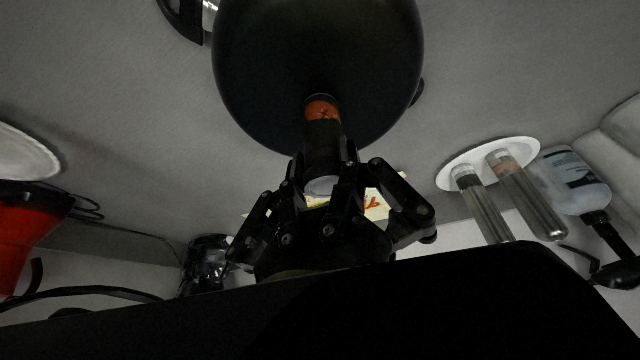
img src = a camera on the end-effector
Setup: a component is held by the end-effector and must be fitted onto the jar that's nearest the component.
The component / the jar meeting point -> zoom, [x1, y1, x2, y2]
[280, 110, 380, 210]
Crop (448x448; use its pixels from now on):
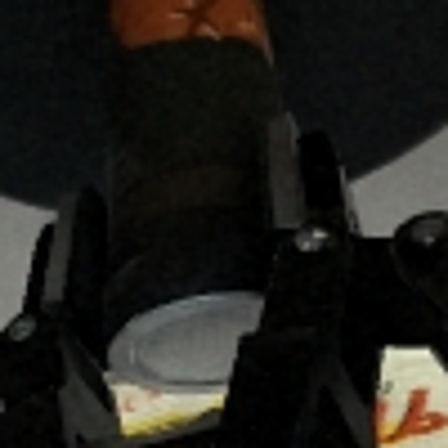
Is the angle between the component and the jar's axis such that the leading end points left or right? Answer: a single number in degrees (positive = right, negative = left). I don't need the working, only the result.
-2
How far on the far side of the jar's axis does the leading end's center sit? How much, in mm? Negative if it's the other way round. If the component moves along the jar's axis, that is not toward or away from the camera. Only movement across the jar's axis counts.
-1.9
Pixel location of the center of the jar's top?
x=209, y=269
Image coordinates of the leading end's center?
x=205, y=292
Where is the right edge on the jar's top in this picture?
x=309, y=258
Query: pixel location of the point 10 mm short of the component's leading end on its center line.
x=212, y=337
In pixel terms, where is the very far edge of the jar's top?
x=215, y=323
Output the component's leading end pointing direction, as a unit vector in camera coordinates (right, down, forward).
[-0.12, -0.87, 0.48]
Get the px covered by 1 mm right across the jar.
4.9
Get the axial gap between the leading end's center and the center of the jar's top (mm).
6.9 mm
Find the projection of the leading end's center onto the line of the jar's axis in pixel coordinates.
x=212, y=297
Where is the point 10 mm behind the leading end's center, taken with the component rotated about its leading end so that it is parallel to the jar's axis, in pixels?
x=209, y=335
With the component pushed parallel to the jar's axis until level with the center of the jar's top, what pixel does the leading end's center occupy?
x=202, y=264
